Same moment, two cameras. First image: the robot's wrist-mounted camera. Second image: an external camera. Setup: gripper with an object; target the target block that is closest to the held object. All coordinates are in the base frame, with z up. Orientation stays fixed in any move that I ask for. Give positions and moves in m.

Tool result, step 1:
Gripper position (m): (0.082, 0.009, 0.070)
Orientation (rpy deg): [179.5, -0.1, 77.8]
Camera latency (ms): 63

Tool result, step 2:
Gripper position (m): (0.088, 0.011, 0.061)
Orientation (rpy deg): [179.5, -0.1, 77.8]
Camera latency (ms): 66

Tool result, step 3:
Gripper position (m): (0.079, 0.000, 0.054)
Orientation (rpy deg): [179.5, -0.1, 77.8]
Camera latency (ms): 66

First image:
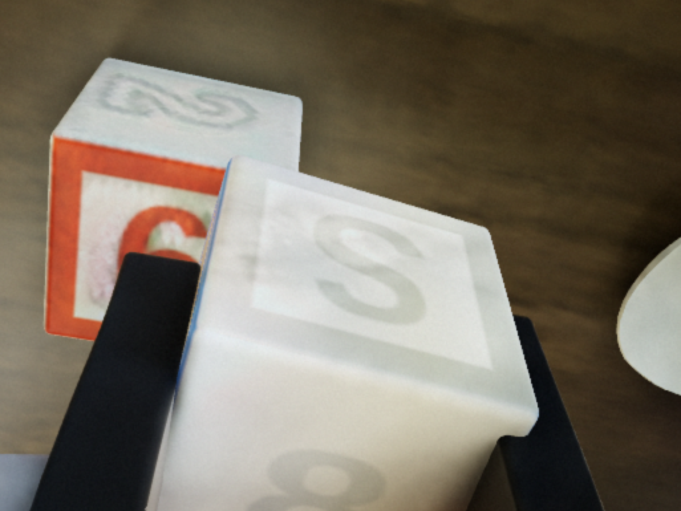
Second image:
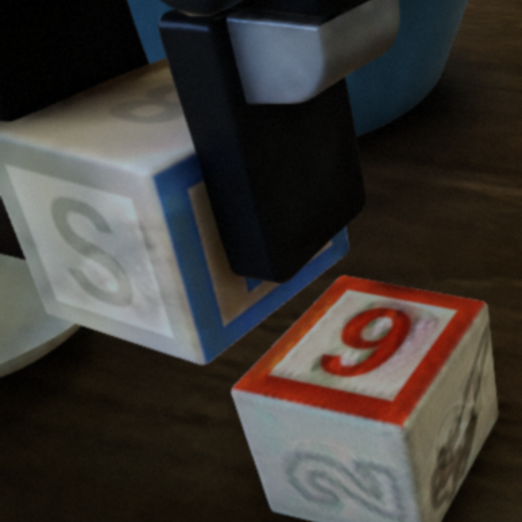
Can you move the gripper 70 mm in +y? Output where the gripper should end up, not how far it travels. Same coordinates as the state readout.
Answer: (0.079, 0.070, 0.054)

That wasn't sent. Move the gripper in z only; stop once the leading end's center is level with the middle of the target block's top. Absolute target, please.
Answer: (0.079, 0.000, 0.040)
